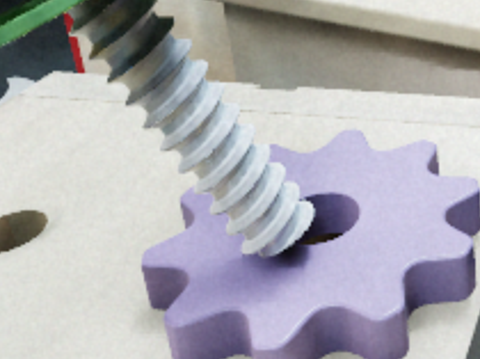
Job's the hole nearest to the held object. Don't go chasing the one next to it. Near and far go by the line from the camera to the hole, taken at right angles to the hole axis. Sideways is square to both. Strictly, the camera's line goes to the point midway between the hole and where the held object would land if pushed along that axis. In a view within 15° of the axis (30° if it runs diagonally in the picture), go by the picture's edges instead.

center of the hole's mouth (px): [319, 217]
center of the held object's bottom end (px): [284, 231]
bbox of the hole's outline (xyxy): [277, 192, 359, 244]
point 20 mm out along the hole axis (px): [303, 110]
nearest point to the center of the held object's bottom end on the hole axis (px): [316, 198]
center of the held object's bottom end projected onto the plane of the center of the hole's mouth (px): [288, 250]

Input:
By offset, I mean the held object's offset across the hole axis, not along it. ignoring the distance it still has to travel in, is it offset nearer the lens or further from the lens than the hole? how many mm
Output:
nearer the lens, 6.5 mm

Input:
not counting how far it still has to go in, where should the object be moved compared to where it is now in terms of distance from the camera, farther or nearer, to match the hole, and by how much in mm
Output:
farther, 6.5 mm

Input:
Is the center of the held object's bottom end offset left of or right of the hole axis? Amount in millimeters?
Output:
left, 5.4 mm

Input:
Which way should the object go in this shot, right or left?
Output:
It should go right.

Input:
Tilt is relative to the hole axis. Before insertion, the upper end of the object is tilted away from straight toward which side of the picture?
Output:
Left

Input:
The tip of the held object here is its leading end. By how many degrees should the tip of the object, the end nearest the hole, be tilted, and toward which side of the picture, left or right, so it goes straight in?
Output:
24° to the left
